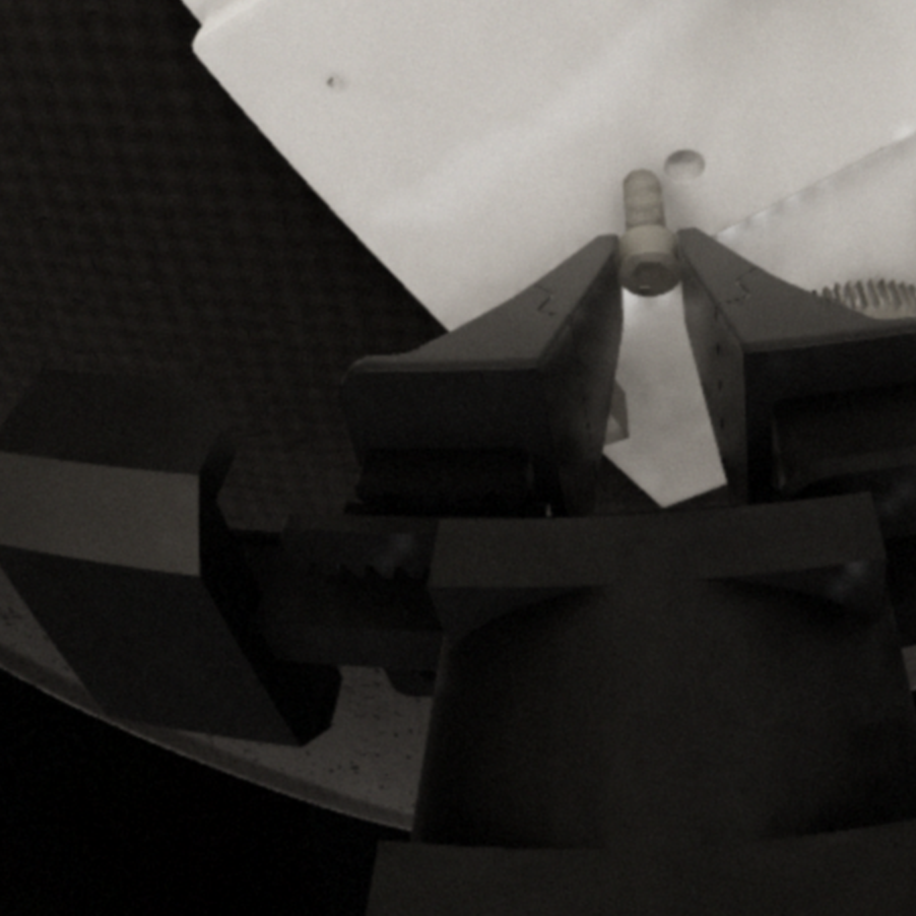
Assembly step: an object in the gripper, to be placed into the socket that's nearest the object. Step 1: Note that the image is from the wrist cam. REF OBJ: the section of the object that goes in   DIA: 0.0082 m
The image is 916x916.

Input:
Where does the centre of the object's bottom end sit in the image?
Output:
(641, 183)

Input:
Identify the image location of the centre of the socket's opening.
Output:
(684, 166)

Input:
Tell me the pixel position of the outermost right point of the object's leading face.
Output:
(660, 180)

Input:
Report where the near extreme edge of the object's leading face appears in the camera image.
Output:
(639, 168)

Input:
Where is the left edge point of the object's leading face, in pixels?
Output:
(622, 186)

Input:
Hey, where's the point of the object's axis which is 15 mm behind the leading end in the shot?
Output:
(646, 229)

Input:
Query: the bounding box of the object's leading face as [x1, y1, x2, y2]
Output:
[622, 168, 660, 198]

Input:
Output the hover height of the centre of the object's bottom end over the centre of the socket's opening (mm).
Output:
7 mm

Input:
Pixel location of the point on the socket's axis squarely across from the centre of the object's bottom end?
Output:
(688, 186)

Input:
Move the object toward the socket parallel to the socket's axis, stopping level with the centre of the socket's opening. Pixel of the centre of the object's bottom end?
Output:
(639, 163)

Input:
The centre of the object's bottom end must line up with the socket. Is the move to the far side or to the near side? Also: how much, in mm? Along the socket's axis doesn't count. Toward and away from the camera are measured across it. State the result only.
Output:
far side, 3 mm

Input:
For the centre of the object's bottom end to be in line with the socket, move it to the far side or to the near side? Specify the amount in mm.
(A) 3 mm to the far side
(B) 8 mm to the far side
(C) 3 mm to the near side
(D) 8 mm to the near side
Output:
A

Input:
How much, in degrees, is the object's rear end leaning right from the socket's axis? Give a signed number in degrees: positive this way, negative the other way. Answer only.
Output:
-1

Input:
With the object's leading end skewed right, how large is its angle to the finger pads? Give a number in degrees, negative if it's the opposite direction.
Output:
-2
